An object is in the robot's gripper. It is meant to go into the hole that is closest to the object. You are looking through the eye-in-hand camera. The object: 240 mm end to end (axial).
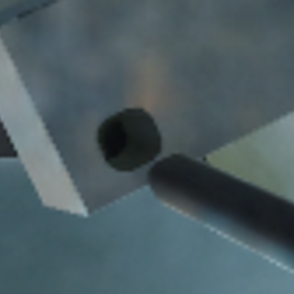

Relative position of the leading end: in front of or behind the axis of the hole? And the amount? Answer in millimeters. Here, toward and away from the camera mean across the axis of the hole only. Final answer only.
In front, 2 mm
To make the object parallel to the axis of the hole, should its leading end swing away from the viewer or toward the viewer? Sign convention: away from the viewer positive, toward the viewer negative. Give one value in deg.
1
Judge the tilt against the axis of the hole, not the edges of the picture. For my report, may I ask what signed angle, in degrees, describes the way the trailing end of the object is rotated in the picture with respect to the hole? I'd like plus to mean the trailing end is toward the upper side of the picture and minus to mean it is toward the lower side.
-6°
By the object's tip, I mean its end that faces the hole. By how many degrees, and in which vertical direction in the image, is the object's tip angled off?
6° up
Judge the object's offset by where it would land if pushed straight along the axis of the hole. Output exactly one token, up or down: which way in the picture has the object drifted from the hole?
down
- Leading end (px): (170, 177)
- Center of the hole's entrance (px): (129, 139)
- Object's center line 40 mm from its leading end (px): (269, 223)
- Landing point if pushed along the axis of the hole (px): (115, 168)
